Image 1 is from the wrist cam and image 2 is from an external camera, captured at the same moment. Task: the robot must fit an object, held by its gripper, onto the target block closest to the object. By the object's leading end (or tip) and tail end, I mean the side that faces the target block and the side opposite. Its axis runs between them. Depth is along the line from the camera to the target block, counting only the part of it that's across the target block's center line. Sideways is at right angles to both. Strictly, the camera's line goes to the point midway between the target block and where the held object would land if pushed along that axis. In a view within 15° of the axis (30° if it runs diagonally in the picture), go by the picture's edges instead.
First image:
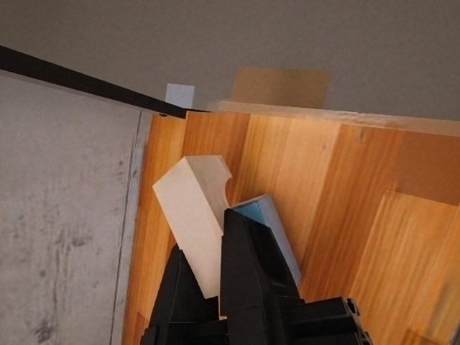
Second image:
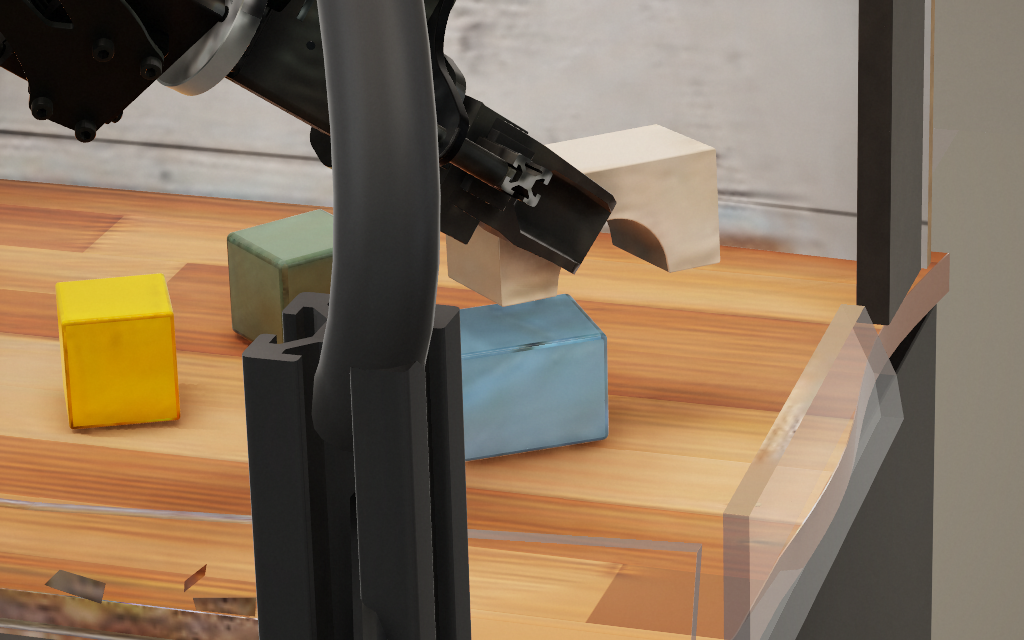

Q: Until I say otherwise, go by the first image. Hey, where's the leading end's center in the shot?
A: [227, 212]

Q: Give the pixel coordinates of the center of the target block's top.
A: [253, 253]

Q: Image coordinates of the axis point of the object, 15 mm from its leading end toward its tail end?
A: [212, 219]

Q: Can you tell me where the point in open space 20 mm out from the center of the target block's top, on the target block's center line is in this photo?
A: [239, 269]

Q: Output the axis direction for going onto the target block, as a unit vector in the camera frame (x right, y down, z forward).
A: [0.46, -0.06, 0.88]

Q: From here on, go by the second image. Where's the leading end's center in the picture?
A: [584, 270]

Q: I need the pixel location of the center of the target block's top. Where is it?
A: [471, 329]

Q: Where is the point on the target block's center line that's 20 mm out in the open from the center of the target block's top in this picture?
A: [469, 253]

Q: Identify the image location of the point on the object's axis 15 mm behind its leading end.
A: [581, 212]

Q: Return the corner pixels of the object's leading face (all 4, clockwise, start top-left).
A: [447, 278], [662, 236], [721, 263], [501, 307]

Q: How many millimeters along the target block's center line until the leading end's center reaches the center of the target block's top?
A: 11 mm

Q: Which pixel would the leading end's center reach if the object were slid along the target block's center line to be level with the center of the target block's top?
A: [585, 312]

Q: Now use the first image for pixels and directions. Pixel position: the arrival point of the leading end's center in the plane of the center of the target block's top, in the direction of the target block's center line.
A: [236, 208]

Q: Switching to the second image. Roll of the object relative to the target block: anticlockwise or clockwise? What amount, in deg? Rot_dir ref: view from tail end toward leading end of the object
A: 10° anticlockwise

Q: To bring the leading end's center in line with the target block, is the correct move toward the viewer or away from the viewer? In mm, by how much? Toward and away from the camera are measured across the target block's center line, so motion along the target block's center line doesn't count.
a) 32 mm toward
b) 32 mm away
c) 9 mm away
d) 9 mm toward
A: d

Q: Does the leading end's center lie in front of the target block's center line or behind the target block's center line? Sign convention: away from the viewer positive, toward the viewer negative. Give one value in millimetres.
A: 9

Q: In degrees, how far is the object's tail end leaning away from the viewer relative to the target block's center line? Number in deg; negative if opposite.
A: 5

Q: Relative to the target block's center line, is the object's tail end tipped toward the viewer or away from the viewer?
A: away

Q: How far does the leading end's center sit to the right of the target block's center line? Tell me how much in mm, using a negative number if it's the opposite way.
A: 28

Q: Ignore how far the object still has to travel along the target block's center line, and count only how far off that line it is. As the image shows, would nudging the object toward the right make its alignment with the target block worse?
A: Yes
